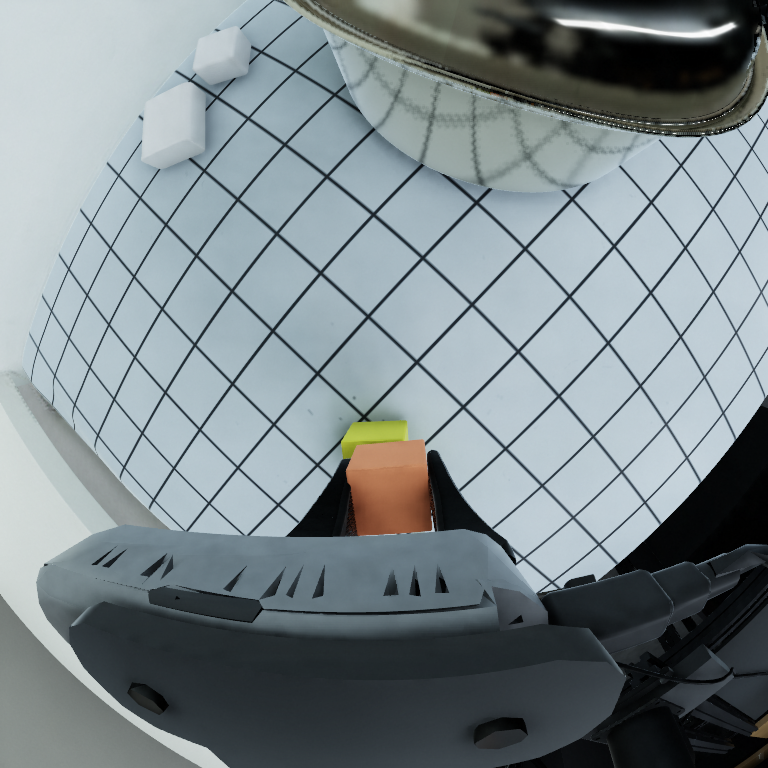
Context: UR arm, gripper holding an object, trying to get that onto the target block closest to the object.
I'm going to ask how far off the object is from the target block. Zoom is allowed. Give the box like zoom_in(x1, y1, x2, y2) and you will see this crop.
zoom_in(310, 370, 520, 580)
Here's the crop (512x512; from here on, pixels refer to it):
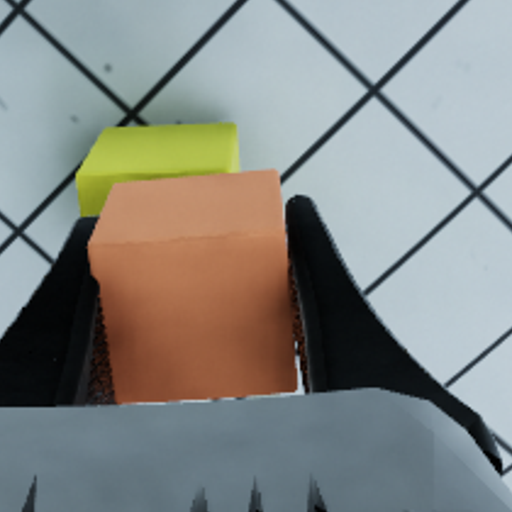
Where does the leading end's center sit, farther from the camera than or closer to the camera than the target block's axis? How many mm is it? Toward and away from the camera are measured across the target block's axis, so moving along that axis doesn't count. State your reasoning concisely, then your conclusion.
Leading end at (203, 249), target block at (157, 244)
Gap along the axis ≈ 7.8 mm
Pushed straight on, it lands at (206, 234)
Its miss has a component of 21.5 px closer to the camera
Scale that way ≈ 4.09 px/mm
Offset = 21.5 / 4.09 = 5.3 mm
Final answer: closer, 5.3 mm
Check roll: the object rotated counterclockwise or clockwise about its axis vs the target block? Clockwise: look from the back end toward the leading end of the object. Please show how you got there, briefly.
Across its leading end, its midline runs from (122, 255) to (285, 241)
Matched to the target block, that would run from (122, 252) to (285, 245)
So it's rolled about 3° counterclockwise
Final answer: counterclockwise
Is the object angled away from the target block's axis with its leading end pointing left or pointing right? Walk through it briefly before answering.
Leading end at (203, 249)
30 mm back along its center line: (196, 315)
If it were straight, that would be at (189, 319)
The difference has a component of 5.0 px right
At about 5.56 px/mm, that's 5.0 / 5.56 = 0.9 mm
Its back end leans asin(0.9 / 30) = 2° that way, so its leading end points left
Final answer: left
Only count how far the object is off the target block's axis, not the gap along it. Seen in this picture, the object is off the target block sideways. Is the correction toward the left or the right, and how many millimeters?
Toward the left, 9.8 mm
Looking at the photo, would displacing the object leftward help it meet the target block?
Yes
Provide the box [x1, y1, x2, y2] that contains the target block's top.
[73, 168, 239, 312]
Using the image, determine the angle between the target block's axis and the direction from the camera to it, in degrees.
26 degrees
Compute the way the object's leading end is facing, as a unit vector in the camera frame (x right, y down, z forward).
[0.07, -0.17, 0.98]
